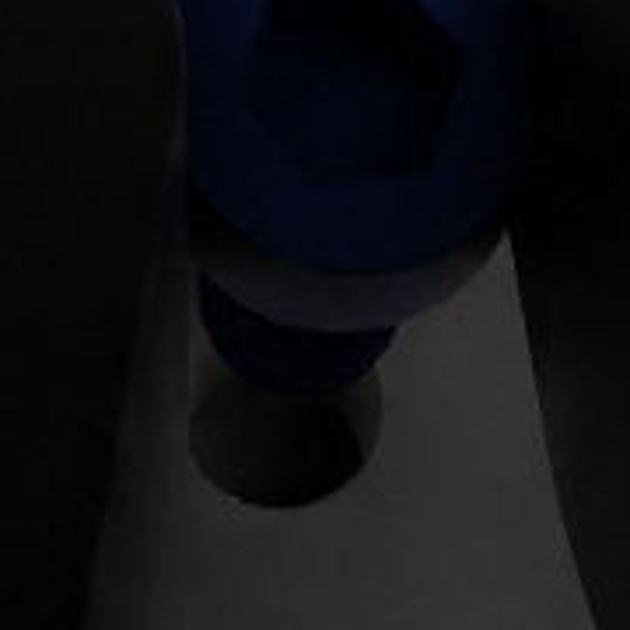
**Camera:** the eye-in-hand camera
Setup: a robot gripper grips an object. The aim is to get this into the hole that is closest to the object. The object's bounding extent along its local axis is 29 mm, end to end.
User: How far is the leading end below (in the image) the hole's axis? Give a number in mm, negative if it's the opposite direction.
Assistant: -1

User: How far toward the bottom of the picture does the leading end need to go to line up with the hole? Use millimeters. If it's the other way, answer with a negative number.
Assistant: +1

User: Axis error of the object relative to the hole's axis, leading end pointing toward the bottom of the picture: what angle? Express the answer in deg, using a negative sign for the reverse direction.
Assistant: -1
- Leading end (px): [297, 294]
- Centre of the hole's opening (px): [277, 401]
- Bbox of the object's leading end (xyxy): [196, 194, 399, 396]
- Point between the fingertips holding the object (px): [291, 43]
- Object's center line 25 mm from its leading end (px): [342, 107]
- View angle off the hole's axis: 13°
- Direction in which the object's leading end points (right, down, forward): [0.02, 0.46, 0.89]

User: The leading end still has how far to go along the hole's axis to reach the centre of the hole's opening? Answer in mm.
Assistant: Hard to tell from nearly end-on: probably 1 to 16 mm. A side view would settle it.
